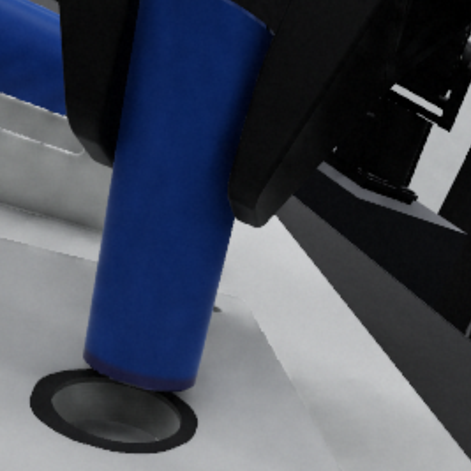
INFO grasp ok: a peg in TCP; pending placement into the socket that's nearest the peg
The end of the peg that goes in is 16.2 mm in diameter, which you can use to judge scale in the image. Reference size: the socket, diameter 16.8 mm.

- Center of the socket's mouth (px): (119, 408)
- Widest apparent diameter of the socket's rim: 133 px
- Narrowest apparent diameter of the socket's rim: 61 px
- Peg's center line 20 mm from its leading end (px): (166, 243)
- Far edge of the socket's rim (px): (125, 380)
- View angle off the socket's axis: 58°
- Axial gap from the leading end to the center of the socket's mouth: 2.3 mm
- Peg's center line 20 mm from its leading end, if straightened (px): (165, 248)
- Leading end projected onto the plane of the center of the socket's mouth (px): (138, 384)

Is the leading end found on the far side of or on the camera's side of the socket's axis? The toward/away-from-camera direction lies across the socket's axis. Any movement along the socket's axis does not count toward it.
Far side

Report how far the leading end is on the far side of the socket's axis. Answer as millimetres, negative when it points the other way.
8.4

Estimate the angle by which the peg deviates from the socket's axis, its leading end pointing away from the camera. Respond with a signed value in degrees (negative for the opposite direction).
-9
